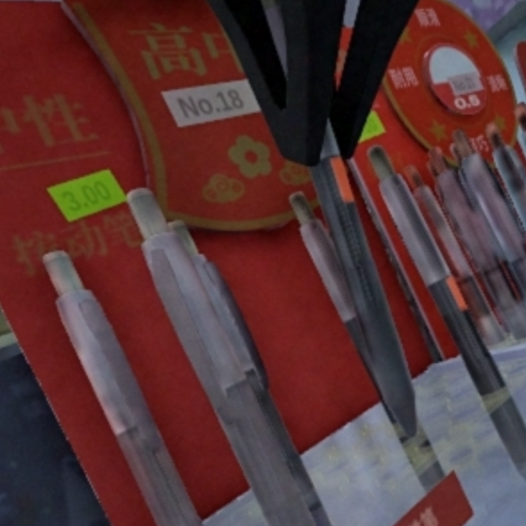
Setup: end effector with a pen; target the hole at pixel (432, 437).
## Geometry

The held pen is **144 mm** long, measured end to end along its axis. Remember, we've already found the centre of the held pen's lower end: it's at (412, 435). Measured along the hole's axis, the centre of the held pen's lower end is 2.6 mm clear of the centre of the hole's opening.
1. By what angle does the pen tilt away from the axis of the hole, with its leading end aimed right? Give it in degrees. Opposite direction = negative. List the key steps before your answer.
Leading end at (412, 435)
50 mm back along its center line: (365, 290)
If it were straight, that would be at (348, 295)
The difference has a component of 17.7 px right
At about 3.22 px/mm, that's 17.7 / 3.22 = 5.5 mm
Its upper end leans asin(5.5 / 50) = 6° that way, so its leading end points left
So: -6

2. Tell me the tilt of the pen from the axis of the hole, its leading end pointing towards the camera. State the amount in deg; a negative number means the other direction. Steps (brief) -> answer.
If it were straight, the pen would be seen about 72° from end-on
It's seen about 64° from end-on
Its upper end leans 72 - 64 = 8° towards the camera, so its leading end points away from the camera
So: -8
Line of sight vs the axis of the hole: 71 deg
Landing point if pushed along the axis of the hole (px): (415, 442)
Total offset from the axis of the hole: 6.1 mm
